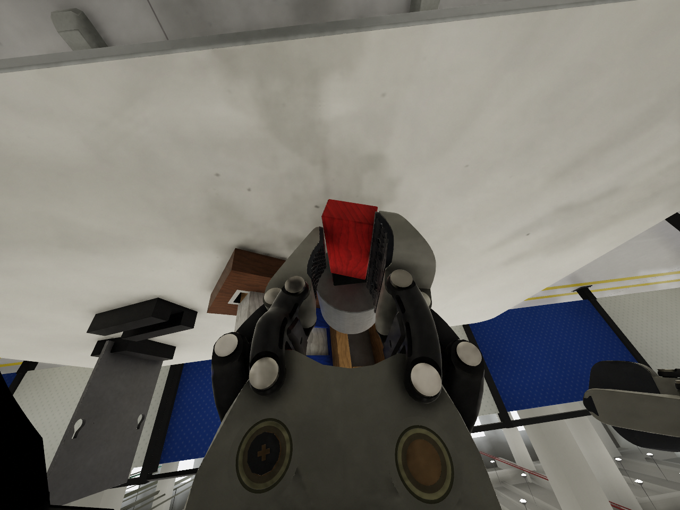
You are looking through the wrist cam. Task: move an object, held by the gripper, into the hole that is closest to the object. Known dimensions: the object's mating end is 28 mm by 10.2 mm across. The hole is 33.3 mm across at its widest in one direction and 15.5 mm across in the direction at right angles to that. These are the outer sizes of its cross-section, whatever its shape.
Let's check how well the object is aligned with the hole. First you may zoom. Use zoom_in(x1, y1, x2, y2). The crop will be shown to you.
zoom_in(270, 180, 410, 320)
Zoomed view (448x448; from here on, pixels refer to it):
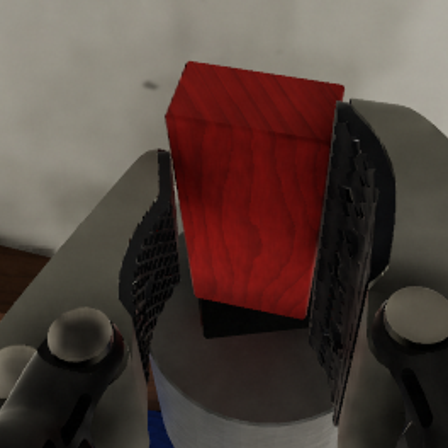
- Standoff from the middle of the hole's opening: 2.0 mm
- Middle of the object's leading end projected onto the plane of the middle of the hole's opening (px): (250, 304)
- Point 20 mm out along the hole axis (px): (270, 261)
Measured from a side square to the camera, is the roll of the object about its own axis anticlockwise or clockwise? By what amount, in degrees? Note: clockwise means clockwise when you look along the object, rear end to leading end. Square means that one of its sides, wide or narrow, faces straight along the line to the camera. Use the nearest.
Clockwise, 11 degrees
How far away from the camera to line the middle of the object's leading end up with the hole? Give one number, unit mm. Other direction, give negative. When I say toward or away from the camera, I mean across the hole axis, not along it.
0.6
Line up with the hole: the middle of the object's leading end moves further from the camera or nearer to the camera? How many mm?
Further, 0.6 mm
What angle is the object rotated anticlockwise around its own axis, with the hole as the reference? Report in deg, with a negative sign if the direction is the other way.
-21
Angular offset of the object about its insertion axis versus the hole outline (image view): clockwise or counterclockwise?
clockwise
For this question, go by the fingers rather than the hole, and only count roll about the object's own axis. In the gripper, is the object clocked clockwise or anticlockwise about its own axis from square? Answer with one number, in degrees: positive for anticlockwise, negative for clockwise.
-12
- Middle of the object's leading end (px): (250, 300)
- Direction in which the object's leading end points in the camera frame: [0.02, 0.56, 0.83]
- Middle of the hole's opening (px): (265, 303)
